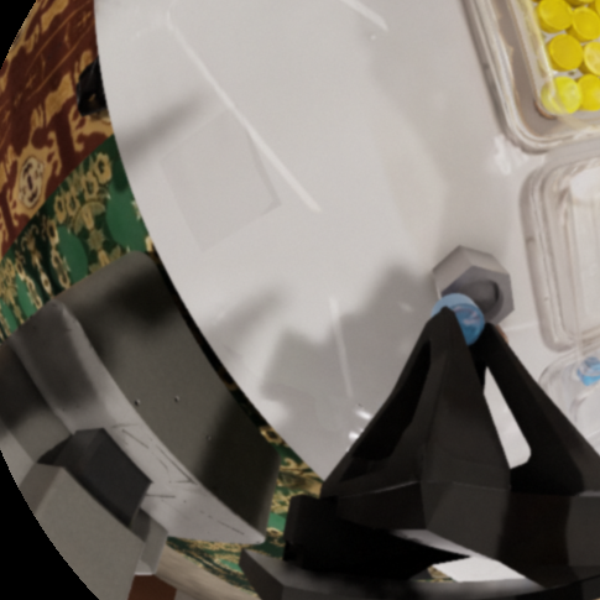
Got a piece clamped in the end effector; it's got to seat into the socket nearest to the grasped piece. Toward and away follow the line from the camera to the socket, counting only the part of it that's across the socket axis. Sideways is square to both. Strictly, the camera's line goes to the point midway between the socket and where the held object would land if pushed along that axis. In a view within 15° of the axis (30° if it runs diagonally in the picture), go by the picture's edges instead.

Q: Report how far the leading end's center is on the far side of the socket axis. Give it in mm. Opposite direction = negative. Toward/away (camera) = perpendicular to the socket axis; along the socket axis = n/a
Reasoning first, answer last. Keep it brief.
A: Leading end at (453, 314), socket at (478, 302)
Gap along the axis ≈ 10.1 mm
Pushed straight in, it lands at (449, 303)
Its miss has a component of 11.2 px closer to the camera
Scale that way ≈ 1.97 px/mm
Offset = 11.2 / 1.97 = 5.7 mm
So: -5.7
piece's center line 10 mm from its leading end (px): (459, 325)
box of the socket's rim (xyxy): [453, 278, 503, 324]
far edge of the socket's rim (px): (487, 321)
